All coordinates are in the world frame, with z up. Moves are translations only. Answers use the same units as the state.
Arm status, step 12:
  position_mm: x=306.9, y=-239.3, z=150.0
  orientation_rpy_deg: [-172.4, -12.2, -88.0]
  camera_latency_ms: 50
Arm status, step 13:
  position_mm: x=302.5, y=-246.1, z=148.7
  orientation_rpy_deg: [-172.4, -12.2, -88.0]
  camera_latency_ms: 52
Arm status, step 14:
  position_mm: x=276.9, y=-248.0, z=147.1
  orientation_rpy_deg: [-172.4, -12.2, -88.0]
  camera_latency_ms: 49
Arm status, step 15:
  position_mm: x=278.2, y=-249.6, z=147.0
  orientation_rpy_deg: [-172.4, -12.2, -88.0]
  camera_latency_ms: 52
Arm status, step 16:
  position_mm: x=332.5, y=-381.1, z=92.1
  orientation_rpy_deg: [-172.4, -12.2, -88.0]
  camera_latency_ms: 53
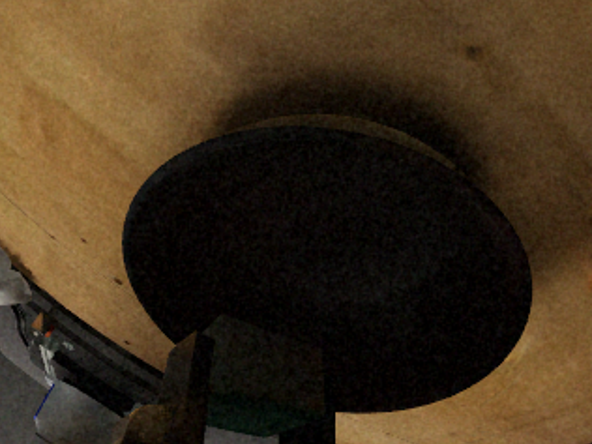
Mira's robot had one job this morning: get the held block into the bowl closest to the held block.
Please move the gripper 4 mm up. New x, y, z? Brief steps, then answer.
Now at x=332.5, y=-381.1, z=92.1
Move by x=0.0, y=0.0, z=4.0
x: 332.5 + 0.0 = 332.5
y: -381.1 + 0.0 = -381.1
z: 92.1 + 4.0 = 96.1
Answer: x=332.5, y=-381.1, z=96.1
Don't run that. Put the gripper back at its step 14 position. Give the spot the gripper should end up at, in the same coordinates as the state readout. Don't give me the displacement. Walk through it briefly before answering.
Now at x=332.5, y=-381.1, z=92.1
Move by x=-55.6, y=133.1, z=55.0
x: 332.5 - 55.6 = 276.9
y: -381.1 + 133.1 = -248.0
z: 92.1 + 55.0 = 147.1
Answer: x=276.9, y=-248.0, z=147.1
